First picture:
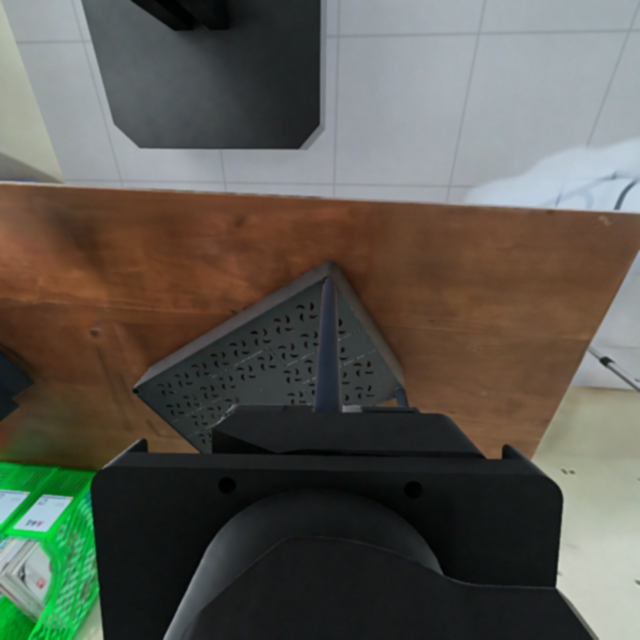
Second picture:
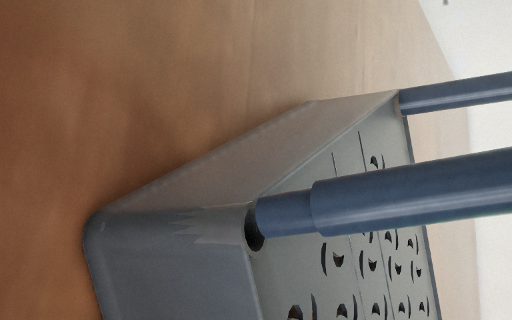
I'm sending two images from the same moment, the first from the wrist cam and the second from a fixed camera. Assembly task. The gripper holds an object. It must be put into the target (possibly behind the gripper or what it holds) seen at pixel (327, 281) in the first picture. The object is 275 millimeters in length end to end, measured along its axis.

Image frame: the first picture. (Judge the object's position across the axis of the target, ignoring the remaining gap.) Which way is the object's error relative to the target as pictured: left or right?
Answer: Right
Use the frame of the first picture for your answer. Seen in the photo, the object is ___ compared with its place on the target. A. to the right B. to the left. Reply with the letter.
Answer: A
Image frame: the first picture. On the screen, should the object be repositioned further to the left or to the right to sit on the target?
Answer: It should be repositioned further to the left.
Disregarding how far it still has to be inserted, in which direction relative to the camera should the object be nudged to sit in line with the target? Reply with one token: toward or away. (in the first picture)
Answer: away
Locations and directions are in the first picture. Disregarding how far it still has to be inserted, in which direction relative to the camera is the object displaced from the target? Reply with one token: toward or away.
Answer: toward
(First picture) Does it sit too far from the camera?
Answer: No.
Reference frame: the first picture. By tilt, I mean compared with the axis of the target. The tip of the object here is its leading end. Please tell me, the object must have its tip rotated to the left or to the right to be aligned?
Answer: To the right.
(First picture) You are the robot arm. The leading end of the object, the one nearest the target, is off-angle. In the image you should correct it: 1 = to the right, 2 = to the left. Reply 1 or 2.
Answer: 1
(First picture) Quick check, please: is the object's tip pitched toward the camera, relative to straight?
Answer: No
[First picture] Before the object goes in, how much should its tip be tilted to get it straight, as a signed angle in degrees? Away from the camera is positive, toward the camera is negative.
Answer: -3°
